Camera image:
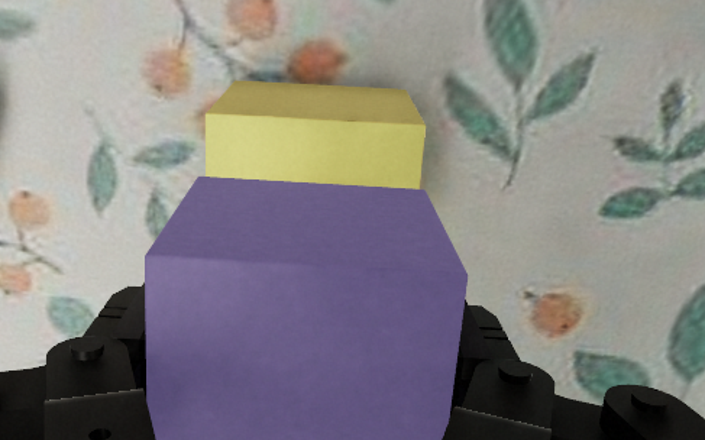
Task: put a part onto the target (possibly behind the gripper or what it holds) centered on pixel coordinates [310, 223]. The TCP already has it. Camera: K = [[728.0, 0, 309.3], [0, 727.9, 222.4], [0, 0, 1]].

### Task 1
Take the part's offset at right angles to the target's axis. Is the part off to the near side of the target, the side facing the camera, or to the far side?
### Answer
near
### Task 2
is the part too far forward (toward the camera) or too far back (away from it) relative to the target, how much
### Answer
too far forward, 10.8 mm
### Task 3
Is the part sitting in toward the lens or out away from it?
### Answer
in
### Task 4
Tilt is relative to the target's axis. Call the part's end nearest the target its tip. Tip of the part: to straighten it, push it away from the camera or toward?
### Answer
Toward
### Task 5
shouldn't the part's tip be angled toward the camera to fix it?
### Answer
yes
